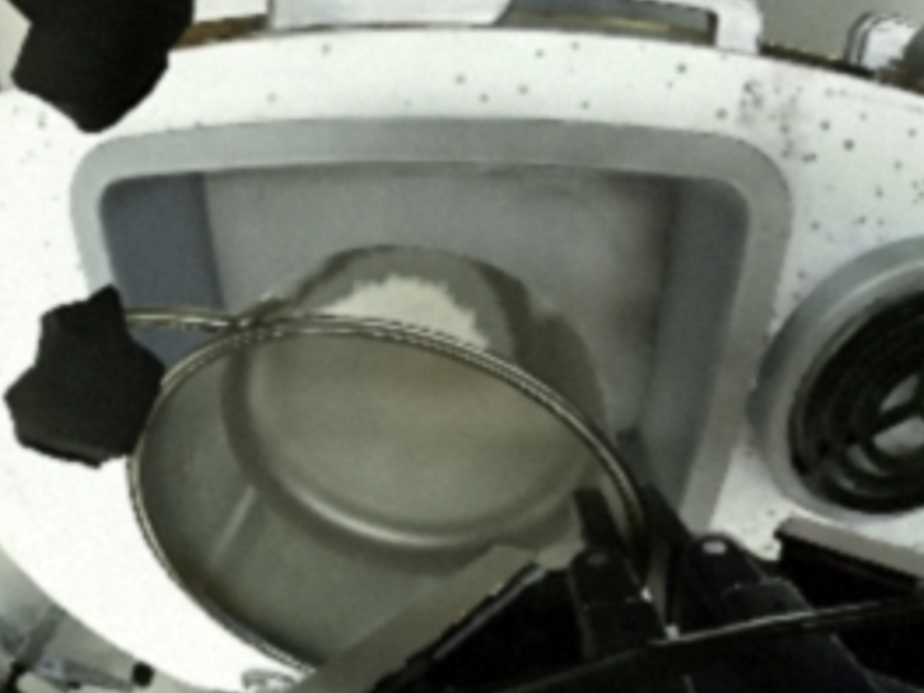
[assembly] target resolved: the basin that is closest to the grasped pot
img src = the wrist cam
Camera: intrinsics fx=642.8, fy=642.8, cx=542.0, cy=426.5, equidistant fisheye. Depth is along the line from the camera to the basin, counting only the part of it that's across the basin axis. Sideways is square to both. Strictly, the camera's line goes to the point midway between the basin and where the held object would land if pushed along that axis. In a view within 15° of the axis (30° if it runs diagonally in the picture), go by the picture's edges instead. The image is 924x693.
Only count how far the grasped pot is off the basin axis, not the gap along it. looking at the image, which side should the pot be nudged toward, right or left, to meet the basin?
left
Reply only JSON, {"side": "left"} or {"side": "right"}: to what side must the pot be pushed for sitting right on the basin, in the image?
{"side": "left"}
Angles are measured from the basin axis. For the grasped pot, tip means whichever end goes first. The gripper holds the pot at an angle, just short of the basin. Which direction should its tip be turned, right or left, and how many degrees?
Left, 2 degrees
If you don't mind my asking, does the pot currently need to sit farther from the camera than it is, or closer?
farther
